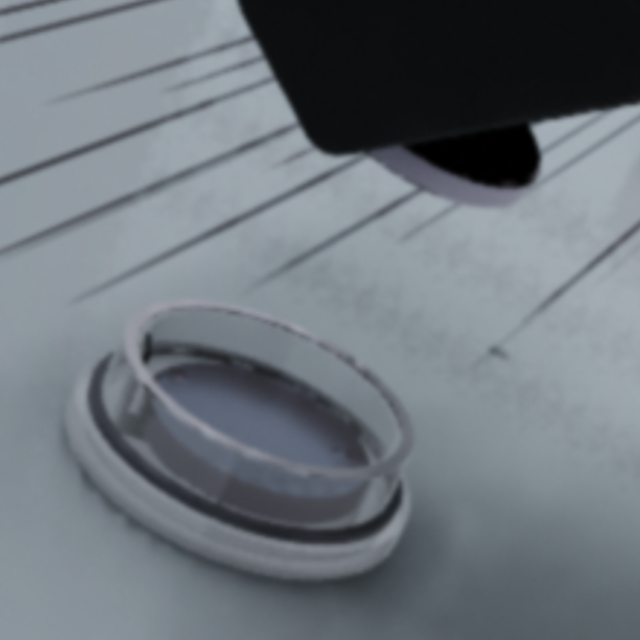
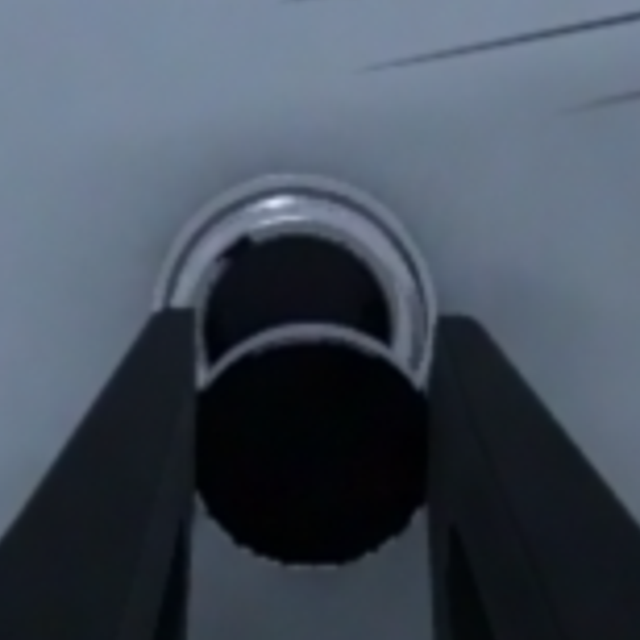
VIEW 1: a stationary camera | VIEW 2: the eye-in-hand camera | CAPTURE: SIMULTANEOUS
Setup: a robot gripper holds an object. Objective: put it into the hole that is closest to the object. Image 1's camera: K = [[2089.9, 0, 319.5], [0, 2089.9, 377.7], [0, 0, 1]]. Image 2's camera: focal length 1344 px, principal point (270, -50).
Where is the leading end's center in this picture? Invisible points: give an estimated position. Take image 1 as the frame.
(411, 128)
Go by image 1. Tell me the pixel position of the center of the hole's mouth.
(271, 384)
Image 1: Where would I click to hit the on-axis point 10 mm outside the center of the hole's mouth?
(316, 280)
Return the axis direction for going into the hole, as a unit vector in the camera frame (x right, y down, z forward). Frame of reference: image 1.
[-0.37, 0.82, 0.43]
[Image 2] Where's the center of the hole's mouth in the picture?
(296, 333)
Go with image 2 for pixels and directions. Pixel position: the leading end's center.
(310, 435)
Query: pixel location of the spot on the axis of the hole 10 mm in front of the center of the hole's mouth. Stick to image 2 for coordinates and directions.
(300, 360)
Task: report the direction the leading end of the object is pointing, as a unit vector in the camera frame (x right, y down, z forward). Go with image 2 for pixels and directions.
[0.01, -0.16, 0.99]
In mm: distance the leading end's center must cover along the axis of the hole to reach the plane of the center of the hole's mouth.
24.9 mm
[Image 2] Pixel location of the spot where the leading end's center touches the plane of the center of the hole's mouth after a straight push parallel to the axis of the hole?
(299, 353)
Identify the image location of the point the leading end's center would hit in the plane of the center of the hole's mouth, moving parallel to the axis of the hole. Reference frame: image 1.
(291, 396)
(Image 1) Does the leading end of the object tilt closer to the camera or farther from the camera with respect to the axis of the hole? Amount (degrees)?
Farther, 6 degrees
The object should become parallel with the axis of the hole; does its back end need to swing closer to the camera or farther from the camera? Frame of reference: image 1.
Farther
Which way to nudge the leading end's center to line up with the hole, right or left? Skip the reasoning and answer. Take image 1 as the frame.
Left
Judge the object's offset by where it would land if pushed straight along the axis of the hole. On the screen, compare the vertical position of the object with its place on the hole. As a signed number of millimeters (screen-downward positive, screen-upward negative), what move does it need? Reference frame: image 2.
-1.9 mm
